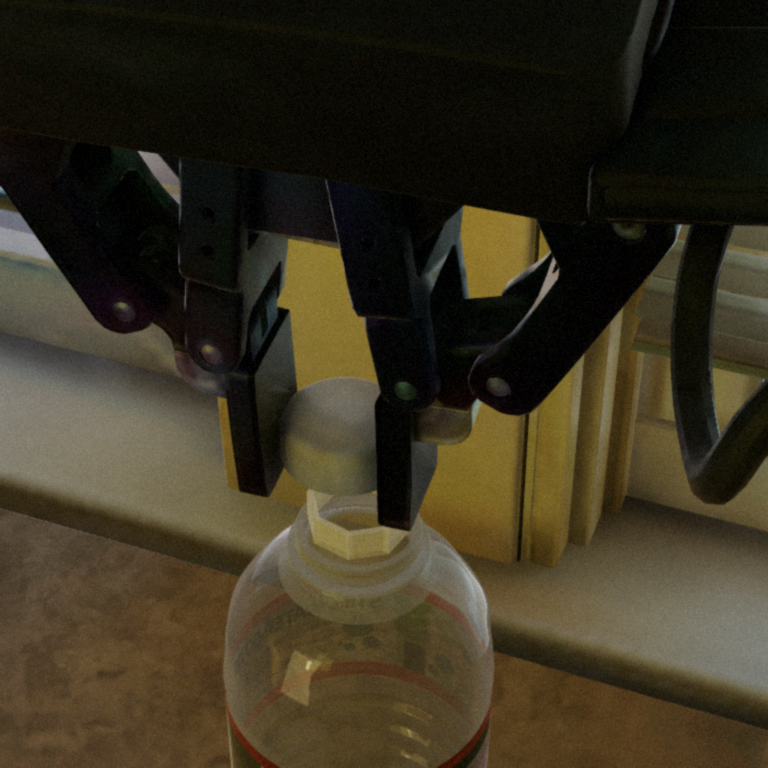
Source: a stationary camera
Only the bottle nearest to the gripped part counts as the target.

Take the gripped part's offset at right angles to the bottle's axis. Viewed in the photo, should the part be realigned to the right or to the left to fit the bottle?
Right
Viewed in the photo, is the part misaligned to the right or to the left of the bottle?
Left
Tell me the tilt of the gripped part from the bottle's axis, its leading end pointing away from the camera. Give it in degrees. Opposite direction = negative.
0
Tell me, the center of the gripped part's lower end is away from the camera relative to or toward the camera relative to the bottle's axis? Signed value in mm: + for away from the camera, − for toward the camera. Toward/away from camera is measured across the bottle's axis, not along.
9
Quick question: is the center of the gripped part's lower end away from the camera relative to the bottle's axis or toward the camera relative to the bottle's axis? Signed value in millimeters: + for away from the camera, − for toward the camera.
9
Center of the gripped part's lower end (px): (345, 452)
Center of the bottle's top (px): (358, 498)
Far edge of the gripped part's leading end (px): (345, 409)
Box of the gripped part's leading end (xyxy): [280, 409, 410, 496]
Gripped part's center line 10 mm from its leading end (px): (345, 417)
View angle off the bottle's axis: 46°
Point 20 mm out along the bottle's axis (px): (358, 429)
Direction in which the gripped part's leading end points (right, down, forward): [-0.01, 0.77, 0.64]
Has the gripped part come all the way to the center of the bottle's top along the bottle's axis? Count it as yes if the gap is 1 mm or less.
No
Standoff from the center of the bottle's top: 6 mm
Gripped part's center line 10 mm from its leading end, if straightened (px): (344, 417)
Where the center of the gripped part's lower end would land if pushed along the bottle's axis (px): (345, 471)
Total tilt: 0°
